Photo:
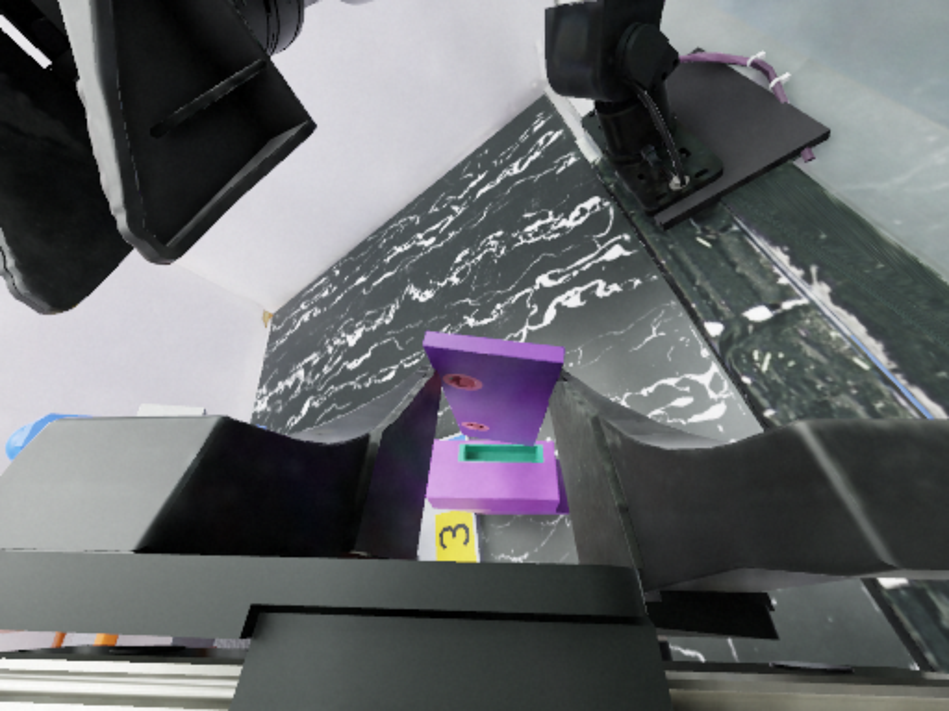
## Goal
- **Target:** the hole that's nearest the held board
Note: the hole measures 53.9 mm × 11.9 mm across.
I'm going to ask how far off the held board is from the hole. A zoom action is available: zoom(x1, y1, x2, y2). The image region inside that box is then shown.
zoom(380, 150, 750, 520)
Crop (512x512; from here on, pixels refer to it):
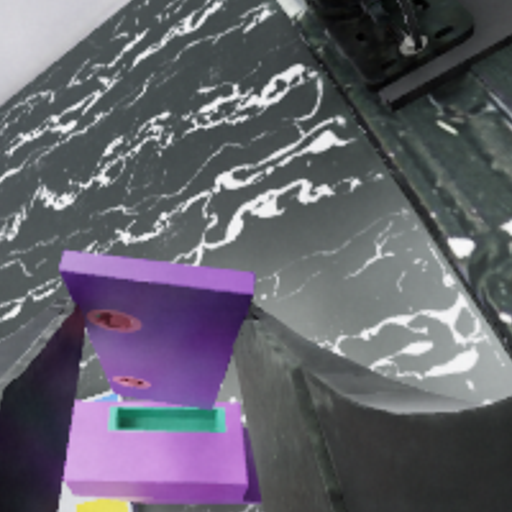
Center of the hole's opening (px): (166, 419)
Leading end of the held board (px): (163, 396)
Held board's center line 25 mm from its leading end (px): (162, 383)
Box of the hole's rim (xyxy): [115, 407, 218, 430]
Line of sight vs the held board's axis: 13°
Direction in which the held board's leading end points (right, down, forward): [0.08, 0.45, 0.89]
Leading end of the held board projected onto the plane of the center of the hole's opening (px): (164, 419)

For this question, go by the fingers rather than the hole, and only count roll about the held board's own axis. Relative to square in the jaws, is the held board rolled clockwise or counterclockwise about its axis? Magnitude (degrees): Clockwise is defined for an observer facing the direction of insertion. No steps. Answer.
Clockwise, 9°

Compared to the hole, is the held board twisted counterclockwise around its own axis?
No

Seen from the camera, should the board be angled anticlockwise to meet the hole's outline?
Yes

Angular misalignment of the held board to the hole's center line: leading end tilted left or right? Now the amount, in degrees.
0°

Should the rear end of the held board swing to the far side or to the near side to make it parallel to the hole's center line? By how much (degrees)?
Far side, 12°

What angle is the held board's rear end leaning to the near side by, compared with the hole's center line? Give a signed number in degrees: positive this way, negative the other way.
12

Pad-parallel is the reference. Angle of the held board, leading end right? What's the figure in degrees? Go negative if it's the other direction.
1
